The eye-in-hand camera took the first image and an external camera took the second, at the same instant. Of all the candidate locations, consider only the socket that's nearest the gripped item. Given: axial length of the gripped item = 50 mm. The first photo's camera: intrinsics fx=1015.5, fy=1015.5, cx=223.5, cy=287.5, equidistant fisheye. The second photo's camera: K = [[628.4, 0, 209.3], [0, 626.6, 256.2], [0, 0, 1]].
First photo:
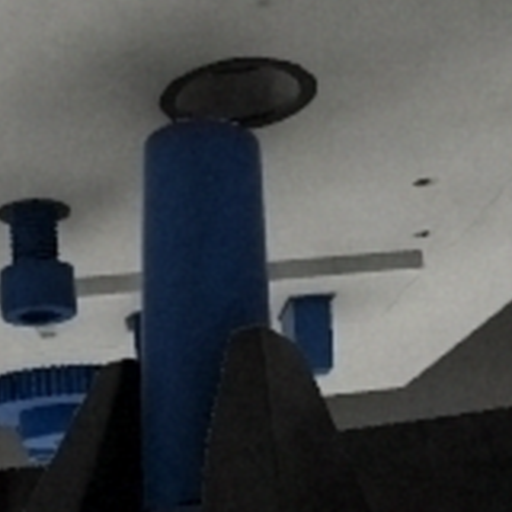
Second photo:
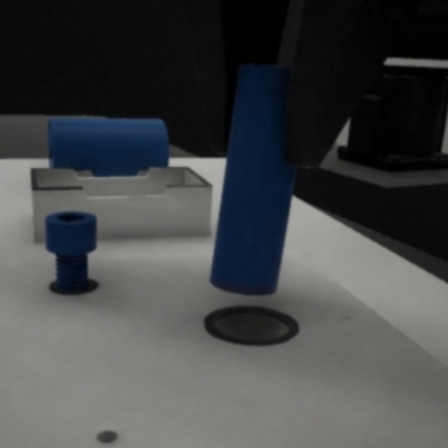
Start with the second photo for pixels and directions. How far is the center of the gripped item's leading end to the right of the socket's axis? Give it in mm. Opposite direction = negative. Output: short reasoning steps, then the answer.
Leading end at [242, 287], socket at [251, 324]
Gap along the axis ≈ 7.1 mm
Pushed straight in, it lands at [241, 314]
Its miss has a component of 10.8 px to the left
Scale that way ≈ 4.27 px/mm
Offset = 10.8 / 4.27 = 2.5 mm
Answer: -2.5

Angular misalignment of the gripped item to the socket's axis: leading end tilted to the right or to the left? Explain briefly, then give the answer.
Leading end at [242, 287]
30 mm back along its center line: [261, 159]
If it were straight, that would be at [250, 160]
The difference has a component of 10.8 px to the right
At about 4.49 px/mm, that's 10.8 / 4.49 = 2.4 mm
Its tail end leans asin(2.4 / 30) = 5° that way, so its leading end points to the left
Answer: left

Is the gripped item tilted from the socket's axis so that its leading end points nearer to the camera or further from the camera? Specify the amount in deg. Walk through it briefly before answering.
Leading end at [242, 287]
30 mm back along its center line: [261, 159]
If it were straight, that would be at [250, 160]
The difference has a component of 3.0 px further from the camera
At about 0.73 px/mm, that's 3.0 / 0.73 = 4.1 mm
Its tail end leans asin(4.1 / 30) = 8° that way, so its leading end points nearer to the camera
Answer: nearer, 8°

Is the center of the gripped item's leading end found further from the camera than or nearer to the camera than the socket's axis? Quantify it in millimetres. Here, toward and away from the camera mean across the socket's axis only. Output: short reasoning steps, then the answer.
The second photo: leading end at [242, 287], socket at [251, 324]
The first photo: leading end at [201, 147], socket at [238, 96]
Let g be the gap along the axis, d the offset away from the second photo's camera, and s the offset to the right in the second photo
s ≈ -2.5 mm
In the second photo it looks 8.6 mm out along the axis: 0.91 g + 0.41 d = 8.6
In the first photo it looks -5.8 mm across the axis (right is positive): -0.87 d + 0.49 s = -5.8
Solving: g = 7.1 mm, d = 5.3 mm
Answer: further, 5.3 mm
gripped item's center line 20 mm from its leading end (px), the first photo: [203, 282]
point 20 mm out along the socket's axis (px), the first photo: [256, 232]
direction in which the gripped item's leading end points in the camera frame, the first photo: [-0.02, -0.92, 0.40]
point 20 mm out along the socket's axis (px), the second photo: [256, 241]
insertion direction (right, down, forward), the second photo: [-0.04, 0.95, 0.31]
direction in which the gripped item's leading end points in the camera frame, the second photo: [-0.13, 0.97, 0.19]
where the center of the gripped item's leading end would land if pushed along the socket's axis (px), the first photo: [196, 101]

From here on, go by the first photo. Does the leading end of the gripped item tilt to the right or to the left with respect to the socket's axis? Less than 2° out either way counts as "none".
right

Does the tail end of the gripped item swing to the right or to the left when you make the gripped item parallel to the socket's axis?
right
